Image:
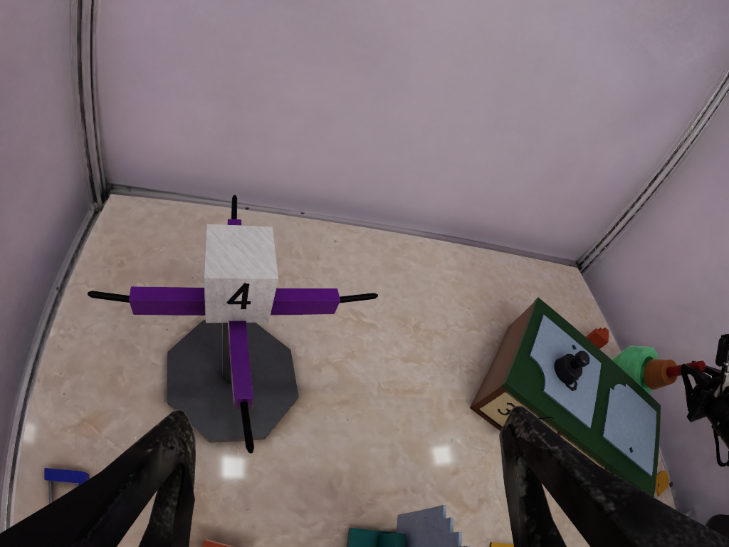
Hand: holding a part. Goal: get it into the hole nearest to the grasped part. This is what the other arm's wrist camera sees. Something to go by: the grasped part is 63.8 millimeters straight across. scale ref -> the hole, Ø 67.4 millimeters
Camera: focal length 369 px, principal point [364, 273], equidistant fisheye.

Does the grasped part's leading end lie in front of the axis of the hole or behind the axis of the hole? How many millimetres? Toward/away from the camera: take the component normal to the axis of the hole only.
Unclear from this view: probably between 19.0 mm in front and 1.0 mm behind. A closer look or another angle would help.

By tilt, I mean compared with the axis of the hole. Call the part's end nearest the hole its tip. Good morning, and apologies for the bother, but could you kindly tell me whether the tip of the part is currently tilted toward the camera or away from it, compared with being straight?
Away

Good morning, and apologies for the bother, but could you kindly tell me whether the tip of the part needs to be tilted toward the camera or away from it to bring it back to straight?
Toward

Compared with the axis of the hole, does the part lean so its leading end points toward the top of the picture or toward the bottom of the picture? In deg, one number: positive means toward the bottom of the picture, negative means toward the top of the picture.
9

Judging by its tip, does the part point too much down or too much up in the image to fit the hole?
down
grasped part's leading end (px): [654, 374]
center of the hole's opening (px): [647, 372]
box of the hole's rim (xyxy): [640, 356, 655, 388]
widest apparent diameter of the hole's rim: 32 px
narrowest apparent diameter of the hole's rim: 14 px
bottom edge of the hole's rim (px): [645, 388]
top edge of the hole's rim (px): [650, 356]
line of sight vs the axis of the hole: 60°
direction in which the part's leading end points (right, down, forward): [0.10, 0.31, 0.94]

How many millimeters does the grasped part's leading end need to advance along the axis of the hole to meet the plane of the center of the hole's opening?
Hard to tell from this far: about 0 to 85 mm. A closer look would settle it.
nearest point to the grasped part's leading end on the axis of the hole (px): [656, 373]
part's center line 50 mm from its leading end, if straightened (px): [674, 376]
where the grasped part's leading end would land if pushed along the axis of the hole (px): [646, 373]
